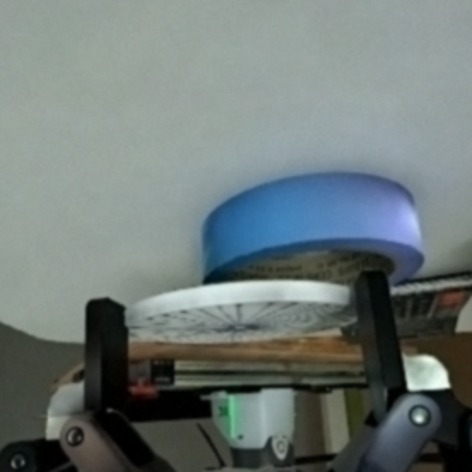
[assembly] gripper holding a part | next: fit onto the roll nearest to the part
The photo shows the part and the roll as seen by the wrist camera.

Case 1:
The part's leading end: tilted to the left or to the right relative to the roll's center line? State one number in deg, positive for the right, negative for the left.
0
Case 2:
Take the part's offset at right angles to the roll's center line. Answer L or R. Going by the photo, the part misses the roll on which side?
L
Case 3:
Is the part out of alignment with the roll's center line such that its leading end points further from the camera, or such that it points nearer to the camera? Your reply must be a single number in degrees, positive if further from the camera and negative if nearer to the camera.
-1
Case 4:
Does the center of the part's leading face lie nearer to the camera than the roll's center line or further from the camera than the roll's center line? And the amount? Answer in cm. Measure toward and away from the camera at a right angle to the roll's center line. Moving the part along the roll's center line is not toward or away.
Can't tell exactly from this view: probably between 1.50 cm nearer and 0.30 cm nearer. A closer look or another angle would help.
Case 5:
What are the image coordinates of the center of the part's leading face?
[242, 311]
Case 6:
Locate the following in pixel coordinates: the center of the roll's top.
[307, 281]
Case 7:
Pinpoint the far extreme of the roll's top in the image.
[302, 305]
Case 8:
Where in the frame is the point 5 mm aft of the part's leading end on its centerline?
[242, 322]
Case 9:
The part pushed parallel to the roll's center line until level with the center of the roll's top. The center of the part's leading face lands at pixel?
[240, 282]
